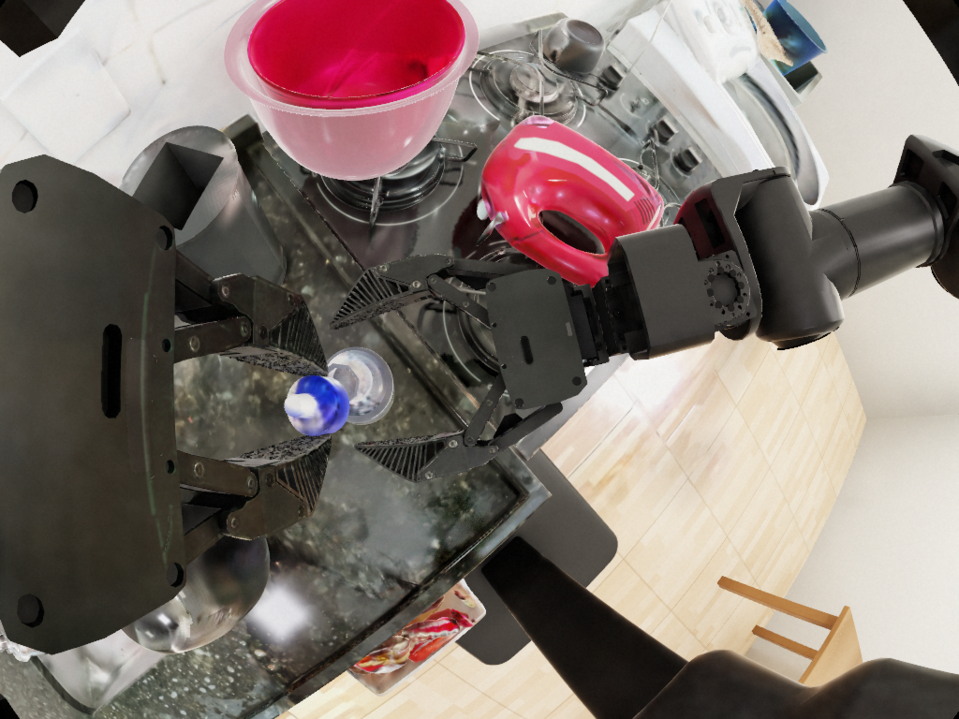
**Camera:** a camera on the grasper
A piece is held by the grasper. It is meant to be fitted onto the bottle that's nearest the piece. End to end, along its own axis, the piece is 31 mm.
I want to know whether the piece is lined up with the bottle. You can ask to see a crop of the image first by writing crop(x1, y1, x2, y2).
crop(260, 330, 400, 470)
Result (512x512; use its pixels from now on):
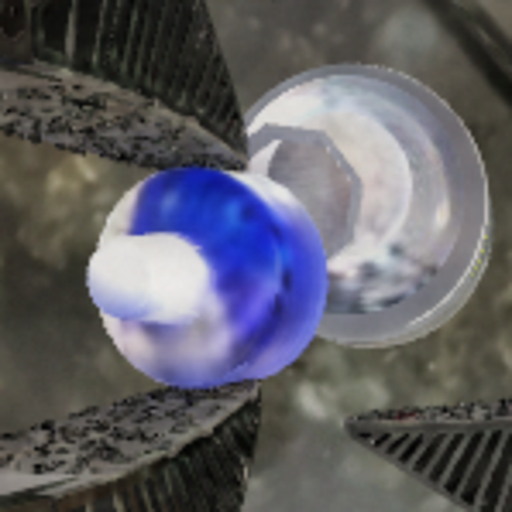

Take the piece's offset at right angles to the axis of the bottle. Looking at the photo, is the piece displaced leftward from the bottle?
Yes
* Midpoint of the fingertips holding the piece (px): (214, 277)
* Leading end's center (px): (235, 276)

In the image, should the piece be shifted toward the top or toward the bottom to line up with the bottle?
Toward the top

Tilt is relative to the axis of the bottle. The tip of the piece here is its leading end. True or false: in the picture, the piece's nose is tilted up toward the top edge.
True

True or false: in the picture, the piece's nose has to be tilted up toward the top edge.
False
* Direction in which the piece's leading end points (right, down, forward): [0.12, 0.09, 0.99]
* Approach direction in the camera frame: [-0.25, 0.12, 0.96]
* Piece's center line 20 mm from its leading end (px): (163, 277)
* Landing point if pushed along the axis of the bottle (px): (252, 277)
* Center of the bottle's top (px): (285, 199)
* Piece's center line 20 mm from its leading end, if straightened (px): (216, 275)
